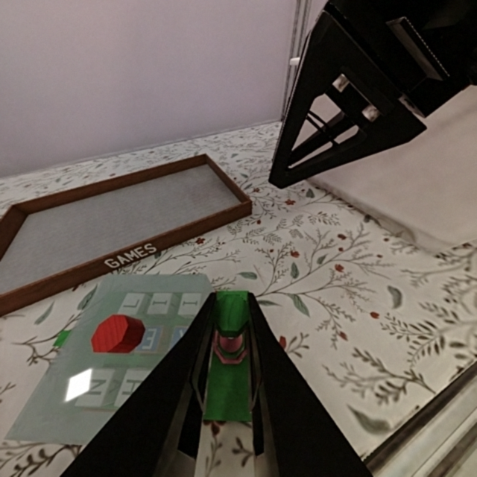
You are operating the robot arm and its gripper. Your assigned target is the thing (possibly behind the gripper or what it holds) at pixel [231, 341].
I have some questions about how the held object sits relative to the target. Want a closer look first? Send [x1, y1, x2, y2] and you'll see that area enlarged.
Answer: [180, 290, 280, 390]
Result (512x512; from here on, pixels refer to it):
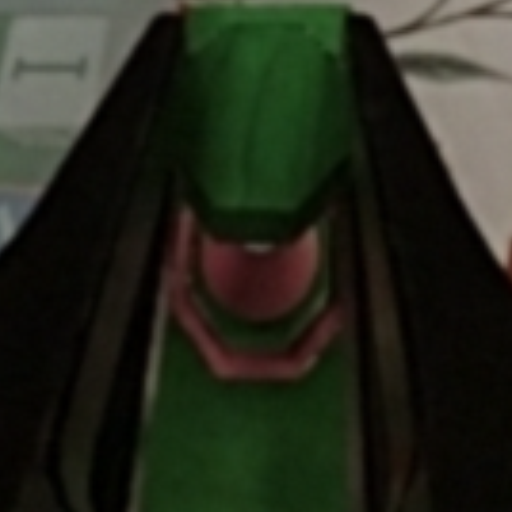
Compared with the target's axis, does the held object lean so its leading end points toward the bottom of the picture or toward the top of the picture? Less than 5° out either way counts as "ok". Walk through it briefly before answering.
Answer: Leading end at (260, 272)
50 mm back along its center line: (260, 153)
If it were straight, that would be at (220, 244)
The difference has a component of 91.6 px toward the top of the picture
At about 9.32 px/mm, that's 91.6 / 9.32 = 9.8 mm
Its tail end leans asin(9.8 / 50) = 11° that way, so its leading end points toward the bottom of the picture
=> down
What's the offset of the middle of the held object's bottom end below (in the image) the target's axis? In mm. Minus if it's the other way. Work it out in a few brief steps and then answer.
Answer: Leading end at (260, 272), target at (261, 262)
Gap along the axis ≈ 7.0 mm
Pushed straight in, it lands at (263, 275)
Its miss has a component of 12.9 px toward the bottom of the picture
Scale that way ≈ 6.78 px/mm
Offset = 12.9 / 6.78 = 1.9 mm
=> 1.9
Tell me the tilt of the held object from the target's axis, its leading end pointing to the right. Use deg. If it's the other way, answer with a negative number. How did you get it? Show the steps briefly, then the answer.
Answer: Leading end at (260, 272)
50 mm back along its center line: (260, 153)
If it were straight, that would be at (220, 244)
The difference has a component of 35.5 px to the right
At about 7.97 px/mm, that's 35.5 / 7.97 = 4.5 mm
Its tail end leans asin(4.5 / 50) = 5° that way, so its leading end points to the left
=> -5
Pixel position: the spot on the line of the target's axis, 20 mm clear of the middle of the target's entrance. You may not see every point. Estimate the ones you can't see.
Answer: (250, 252)
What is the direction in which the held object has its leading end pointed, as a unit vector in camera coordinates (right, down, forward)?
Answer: [-0.03, 0.76, 0.64]
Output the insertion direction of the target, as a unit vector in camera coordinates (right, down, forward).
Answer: [0.06, 0.62, 0.78]
